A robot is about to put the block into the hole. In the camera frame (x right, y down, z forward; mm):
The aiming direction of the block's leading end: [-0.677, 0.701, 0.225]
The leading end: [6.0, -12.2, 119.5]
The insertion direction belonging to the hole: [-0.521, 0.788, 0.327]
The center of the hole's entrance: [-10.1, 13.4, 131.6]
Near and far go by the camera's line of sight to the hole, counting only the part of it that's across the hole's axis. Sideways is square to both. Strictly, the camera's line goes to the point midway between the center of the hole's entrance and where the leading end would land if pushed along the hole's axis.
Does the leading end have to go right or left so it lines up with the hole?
Right

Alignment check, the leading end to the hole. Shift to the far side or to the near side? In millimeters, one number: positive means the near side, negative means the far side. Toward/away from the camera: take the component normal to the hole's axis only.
-1.5

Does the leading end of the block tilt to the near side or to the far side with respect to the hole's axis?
Near side

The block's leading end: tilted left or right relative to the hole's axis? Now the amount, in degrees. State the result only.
Left, 10°
